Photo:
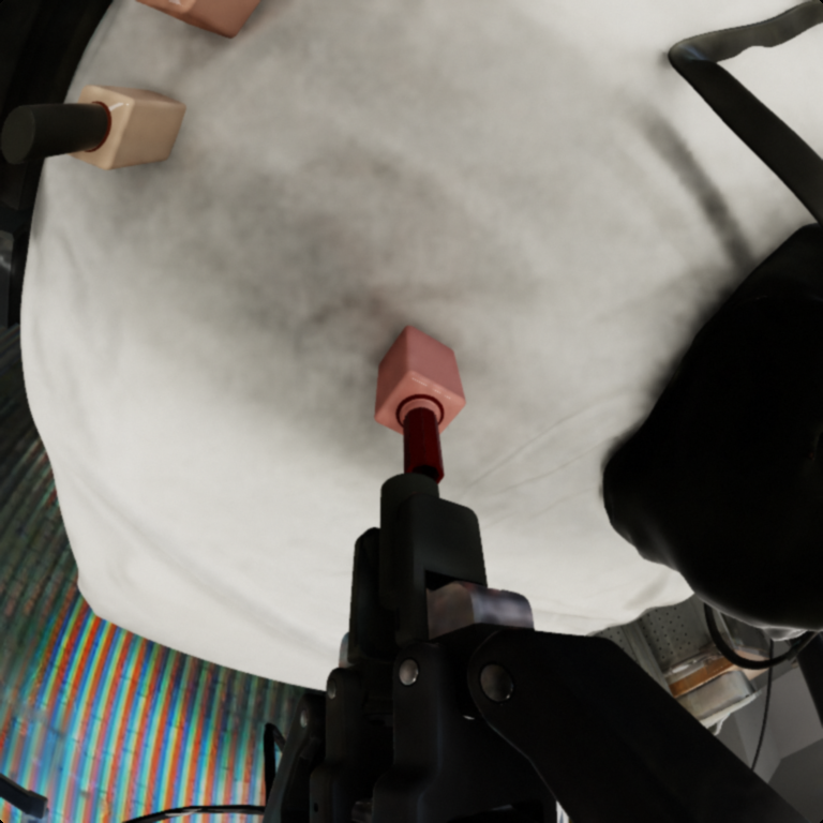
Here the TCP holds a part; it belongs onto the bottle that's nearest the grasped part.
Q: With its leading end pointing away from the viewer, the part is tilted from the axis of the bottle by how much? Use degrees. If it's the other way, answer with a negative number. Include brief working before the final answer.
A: If it were straight, the part would be seen about 48° from end-on
It's seen about 53° from end-on
Its tail end leans 53 - 48 = 5° away from the viewer, so its leading end points toward the viewer
Answer: -5
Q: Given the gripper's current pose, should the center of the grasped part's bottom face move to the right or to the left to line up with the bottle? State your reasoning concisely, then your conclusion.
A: Leading end at (409, 490), bottle at (424, 475)
Gap along the axis ≈ 10.0 mm
Pushed straight on, it lands at (409, 466)
Its miss has a component of 14.7 px to the left
Scale that way ≈ 3.21 px/mm
Offset = 14.7 / 3.21 = 4.6 mm
Answer: Right
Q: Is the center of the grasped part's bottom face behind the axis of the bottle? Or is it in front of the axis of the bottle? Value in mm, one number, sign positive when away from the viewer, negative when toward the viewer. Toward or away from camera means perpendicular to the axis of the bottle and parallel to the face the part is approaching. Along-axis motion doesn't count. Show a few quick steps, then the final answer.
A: Leading end at (409, 490), bottle at (424, 475)
Gap along the axis ≈ 10.0 mm
Pushed straight on, it lands at (409, 466)
Its miss has a component of 9.6 px toward the viewer
Scale that way ≈ 2.26 px/mm
Offset = 9.6 / 2.26 = 4.2 mm
Answer: -4.2
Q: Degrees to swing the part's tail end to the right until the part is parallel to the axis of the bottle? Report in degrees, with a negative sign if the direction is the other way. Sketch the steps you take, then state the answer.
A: Leading end at (409, 490)
10 mm back along its center line: (410, 519)
If it were straight, that would be at (410, 517)
The difference has a component of 0.1 px to the right
At about 3.66 px/mm, that's 0.1 / 3.66 = 0.0 mm
Its tail end leans asin(0.0 / 10) = 0° that way
Answer: 0
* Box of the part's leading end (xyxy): [380, 472, 438, 506]
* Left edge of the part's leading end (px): (380, 491)
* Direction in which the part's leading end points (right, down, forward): [-0.03, -0.66, 0.75]
